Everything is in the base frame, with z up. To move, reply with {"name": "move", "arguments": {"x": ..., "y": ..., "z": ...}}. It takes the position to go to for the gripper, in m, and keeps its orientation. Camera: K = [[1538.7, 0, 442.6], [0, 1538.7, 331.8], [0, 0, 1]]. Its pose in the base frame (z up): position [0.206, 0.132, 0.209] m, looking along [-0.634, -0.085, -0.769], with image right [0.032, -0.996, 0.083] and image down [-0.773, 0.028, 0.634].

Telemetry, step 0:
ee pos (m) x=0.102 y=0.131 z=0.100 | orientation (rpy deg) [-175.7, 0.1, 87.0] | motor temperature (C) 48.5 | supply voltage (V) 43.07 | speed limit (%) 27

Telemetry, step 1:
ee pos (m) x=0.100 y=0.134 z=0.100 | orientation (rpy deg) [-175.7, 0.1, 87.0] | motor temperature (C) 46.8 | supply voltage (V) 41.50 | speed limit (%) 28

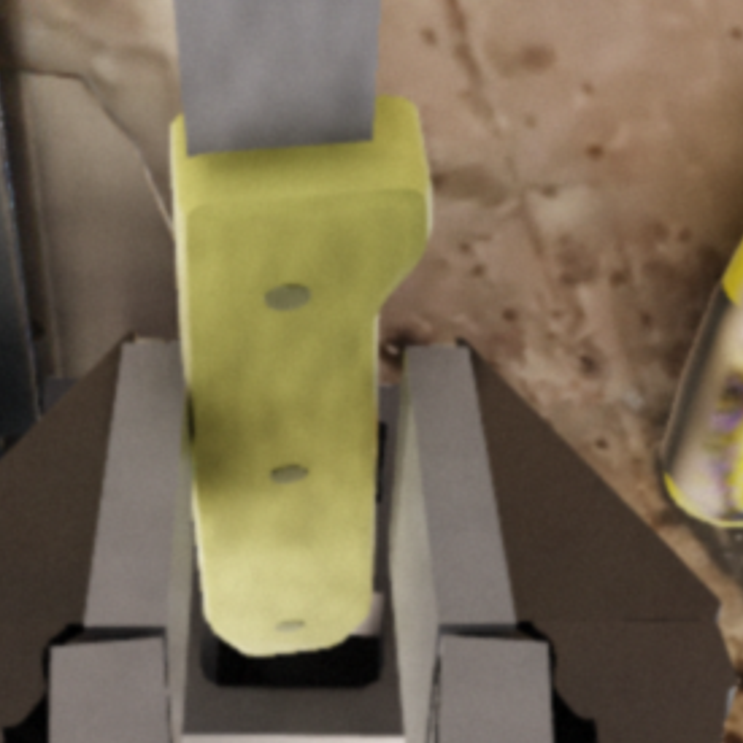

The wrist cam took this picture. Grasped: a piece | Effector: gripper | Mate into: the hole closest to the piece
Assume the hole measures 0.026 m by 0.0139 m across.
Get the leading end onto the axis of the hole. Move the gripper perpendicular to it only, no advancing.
{"name": "move", "arguments": {"x": 0.100, "y": 0.134, "z": 0.100}}
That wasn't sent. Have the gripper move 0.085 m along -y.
{"name": "move", "arguments": {"x": 0.100, "y": 0.049, "z": 0.100}}
